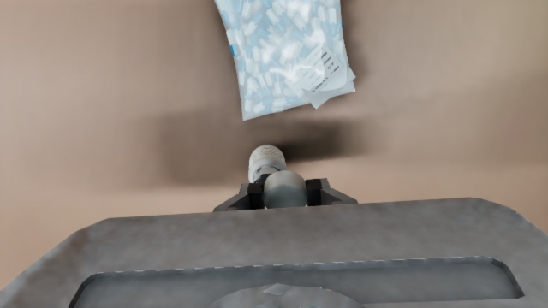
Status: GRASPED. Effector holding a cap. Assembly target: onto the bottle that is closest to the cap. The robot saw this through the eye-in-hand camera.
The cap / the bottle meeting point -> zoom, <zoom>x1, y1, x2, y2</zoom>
<zoom>250, 110, 350, 210</zoom>
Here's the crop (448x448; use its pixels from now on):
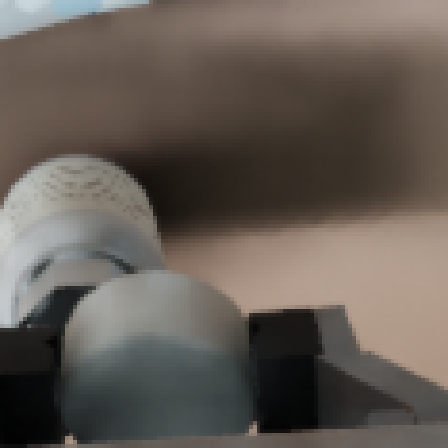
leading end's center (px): [157, 343]
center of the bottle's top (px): [85, 345]
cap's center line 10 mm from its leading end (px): [157, 389]
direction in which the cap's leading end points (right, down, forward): [0.05, -0.58, 0.81]
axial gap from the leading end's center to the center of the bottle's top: 13 mm
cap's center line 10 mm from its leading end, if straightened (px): [164, 376]
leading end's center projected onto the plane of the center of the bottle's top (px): [150, 305]
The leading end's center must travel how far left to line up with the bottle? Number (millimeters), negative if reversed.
12
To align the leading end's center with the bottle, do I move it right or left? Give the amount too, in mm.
12 mm left
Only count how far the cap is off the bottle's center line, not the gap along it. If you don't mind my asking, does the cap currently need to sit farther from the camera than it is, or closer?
farther
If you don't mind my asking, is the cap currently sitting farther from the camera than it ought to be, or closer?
closer
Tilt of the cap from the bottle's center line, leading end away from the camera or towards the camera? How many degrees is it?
14° towards
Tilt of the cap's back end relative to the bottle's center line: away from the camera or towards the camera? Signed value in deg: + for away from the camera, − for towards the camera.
14
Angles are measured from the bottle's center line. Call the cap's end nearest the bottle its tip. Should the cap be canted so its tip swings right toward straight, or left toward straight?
Left
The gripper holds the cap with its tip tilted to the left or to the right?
The tip is tilted to the right.
